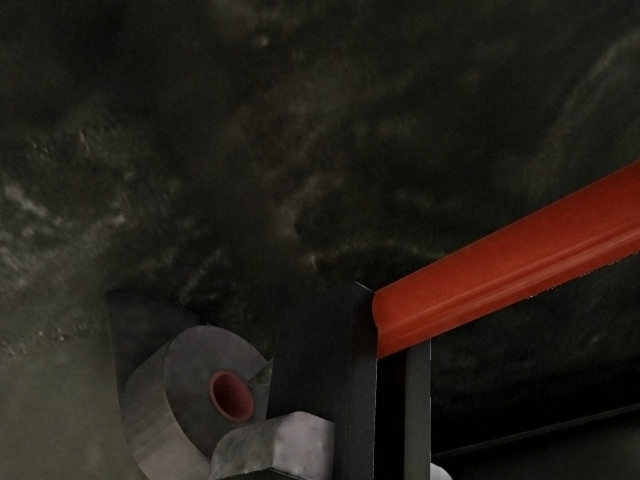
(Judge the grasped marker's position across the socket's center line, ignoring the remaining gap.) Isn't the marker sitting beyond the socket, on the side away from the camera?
No
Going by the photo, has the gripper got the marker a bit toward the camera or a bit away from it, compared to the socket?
A bit toward the camera, 1.9 mm.
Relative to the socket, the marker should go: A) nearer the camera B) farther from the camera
B
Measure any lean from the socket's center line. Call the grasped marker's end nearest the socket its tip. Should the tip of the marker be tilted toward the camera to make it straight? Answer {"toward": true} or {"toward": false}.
{"toward": true}
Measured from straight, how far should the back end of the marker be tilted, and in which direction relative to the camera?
10°, away from the camera
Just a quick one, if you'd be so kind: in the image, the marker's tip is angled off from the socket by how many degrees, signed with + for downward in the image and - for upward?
-8°
